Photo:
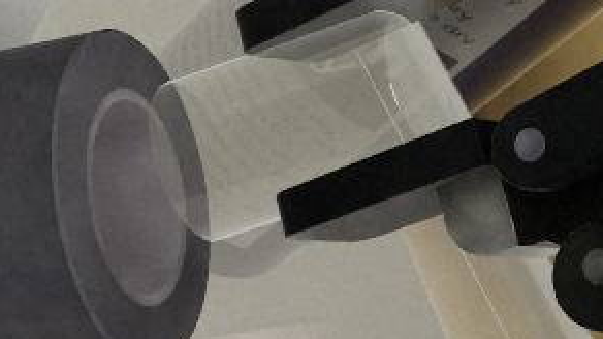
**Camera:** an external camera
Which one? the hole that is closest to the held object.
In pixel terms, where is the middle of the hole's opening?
[138, 196]

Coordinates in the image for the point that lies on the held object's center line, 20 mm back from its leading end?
[305, 123]

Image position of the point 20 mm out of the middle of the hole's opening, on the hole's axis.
[258, 178]

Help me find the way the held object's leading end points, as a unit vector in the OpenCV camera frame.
[-0.80, 0.27, 0.54]

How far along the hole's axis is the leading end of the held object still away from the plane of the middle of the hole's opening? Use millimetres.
3.4 mm

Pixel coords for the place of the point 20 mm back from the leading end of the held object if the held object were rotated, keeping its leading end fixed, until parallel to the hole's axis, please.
[310, 142]

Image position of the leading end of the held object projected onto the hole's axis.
[158, 193]

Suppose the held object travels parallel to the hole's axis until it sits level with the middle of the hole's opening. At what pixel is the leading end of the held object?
[173, 164]

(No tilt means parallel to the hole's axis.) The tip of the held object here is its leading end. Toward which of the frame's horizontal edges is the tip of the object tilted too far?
Toward the bottom edge

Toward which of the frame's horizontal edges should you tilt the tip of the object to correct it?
Toward the top edge

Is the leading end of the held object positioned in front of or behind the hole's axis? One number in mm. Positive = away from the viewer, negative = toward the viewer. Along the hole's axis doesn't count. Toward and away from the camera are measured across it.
+14.6

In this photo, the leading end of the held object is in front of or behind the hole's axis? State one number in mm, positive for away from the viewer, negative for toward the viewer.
+14.6

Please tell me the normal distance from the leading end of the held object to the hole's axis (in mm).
15.2
